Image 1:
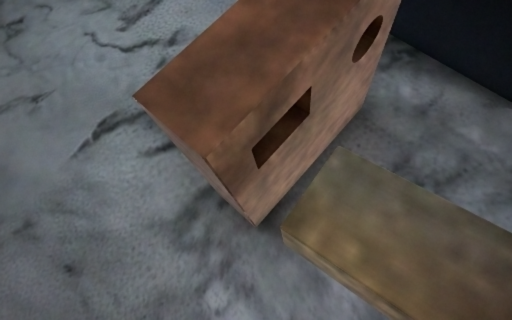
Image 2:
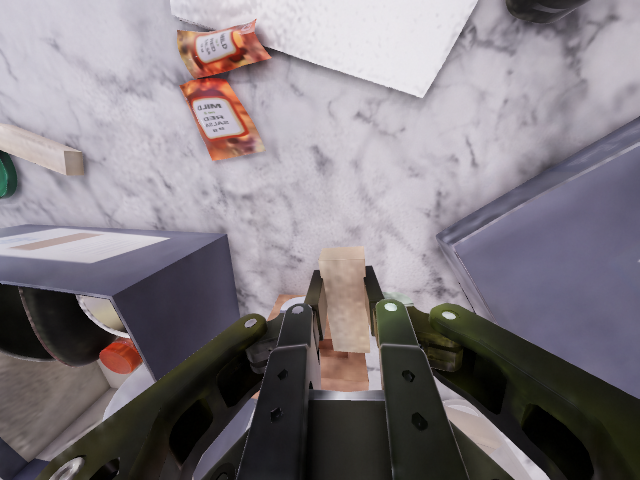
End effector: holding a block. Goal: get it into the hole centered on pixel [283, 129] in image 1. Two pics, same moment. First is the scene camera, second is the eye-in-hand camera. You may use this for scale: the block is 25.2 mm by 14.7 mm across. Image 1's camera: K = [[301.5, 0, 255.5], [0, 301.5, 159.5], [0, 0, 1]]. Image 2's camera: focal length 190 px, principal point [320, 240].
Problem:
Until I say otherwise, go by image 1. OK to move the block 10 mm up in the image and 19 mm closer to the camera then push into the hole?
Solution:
No. That move goes the wrong way. Swing the block's rear end 8° down in the image and 3° farther from the camera, pivoting on its leading end. Turn it 5° counterclockwise, as seen from its rear end. Move the block 10 mm up in the image and 19 mm farther from the camera. Then slide it straight in.
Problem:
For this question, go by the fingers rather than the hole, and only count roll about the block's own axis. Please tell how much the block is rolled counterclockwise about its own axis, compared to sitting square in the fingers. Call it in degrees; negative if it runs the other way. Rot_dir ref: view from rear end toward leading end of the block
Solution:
-5
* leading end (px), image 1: [310, 195]
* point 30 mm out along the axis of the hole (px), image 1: [360, 185]
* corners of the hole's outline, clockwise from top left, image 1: [311, 85], [309, 114], [258, 169], [251, 149]
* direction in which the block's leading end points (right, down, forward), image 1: [-0.79, -0.47, 0.40]
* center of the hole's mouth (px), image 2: [331, 347]
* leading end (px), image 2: [352, 342]
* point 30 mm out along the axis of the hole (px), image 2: [331, 319]
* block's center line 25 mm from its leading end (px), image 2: [349, 317]
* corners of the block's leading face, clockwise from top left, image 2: [335, 333], [369, 335], [370, 353], [333, 351]
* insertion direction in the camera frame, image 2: [0.03, 0.94, 0.34]
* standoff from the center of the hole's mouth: 23 mm
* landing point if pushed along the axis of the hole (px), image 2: [351, 365]
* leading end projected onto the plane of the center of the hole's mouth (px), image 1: [245, 144]
